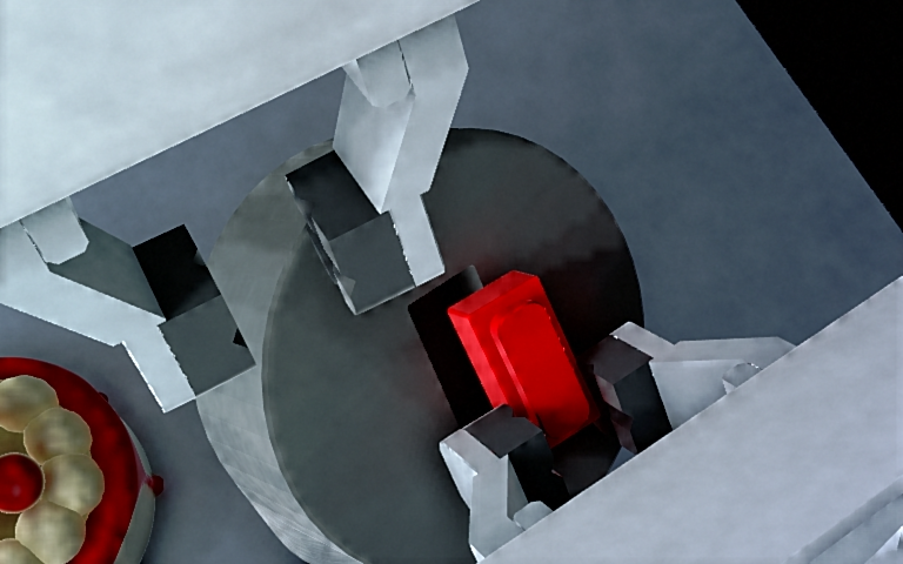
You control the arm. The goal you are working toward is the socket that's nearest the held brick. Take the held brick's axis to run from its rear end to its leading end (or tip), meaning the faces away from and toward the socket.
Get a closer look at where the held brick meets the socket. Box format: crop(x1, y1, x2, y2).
crop(320, 190, 660, 530)
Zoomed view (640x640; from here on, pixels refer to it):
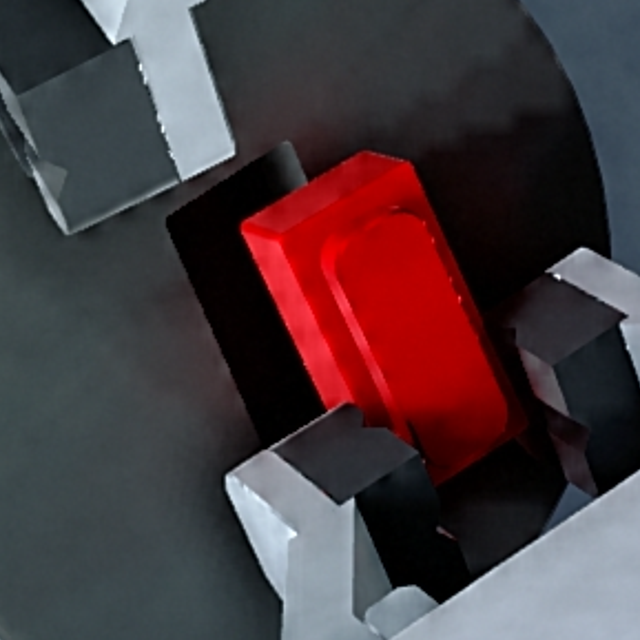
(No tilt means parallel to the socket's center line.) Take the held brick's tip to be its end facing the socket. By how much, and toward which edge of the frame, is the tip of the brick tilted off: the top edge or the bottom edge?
3.6° toward the top edge
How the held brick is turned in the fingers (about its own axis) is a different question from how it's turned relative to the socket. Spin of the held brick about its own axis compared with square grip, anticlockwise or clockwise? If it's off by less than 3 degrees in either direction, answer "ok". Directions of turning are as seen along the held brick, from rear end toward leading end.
ok
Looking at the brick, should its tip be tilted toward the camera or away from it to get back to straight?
toward
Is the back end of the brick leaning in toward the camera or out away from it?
toward
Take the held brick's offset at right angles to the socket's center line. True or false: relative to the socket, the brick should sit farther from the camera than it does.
False
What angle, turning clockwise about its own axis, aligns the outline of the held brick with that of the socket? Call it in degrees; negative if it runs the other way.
0.8
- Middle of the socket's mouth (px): [286, 315]
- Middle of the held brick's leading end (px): [365, 318]
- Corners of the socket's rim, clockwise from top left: [163, 219], [289, 138], [401, 404], [282, 489]
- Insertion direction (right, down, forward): [-0.54, -0.08, 0.84]
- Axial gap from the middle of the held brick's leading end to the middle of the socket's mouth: 2.7 mm
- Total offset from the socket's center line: 8.1 mm
